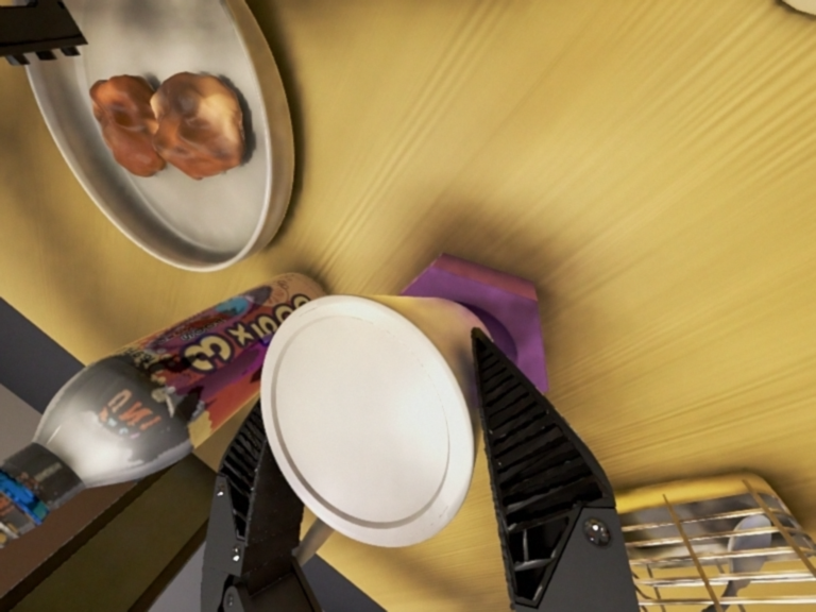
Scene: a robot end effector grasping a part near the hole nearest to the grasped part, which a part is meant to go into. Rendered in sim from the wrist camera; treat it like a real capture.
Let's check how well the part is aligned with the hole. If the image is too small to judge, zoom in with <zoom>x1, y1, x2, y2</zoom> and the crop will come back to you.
<zoom>250, 142, 720, 612</zoom>
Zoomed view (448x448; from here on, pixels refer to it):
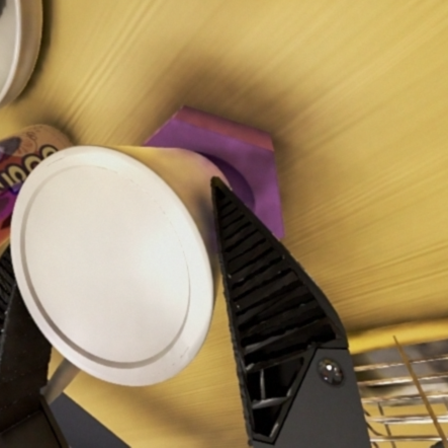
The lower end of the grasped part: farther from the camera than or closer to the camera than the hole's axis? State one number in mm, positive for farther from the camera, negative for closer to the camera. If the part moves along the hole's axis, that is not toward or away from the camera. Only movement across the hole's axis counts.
-2
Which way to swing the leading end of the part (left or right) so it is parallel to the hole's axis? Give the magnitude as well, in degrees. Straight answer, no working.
left, 11 degrees
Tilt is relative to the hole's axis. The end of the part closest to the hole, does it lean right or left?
It leans right.
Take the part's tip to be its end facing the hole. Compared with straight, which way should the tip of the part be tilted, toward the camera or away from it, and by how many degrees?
Toward the camera, 17°
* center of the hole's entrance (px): [195, 202]
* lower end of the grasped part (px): [176, 204]
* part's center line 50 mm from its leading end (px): [145, 229]
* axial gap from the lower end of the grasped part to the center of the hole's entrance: 13 mm
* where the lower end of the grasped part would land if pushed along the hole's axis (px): [181, 194]
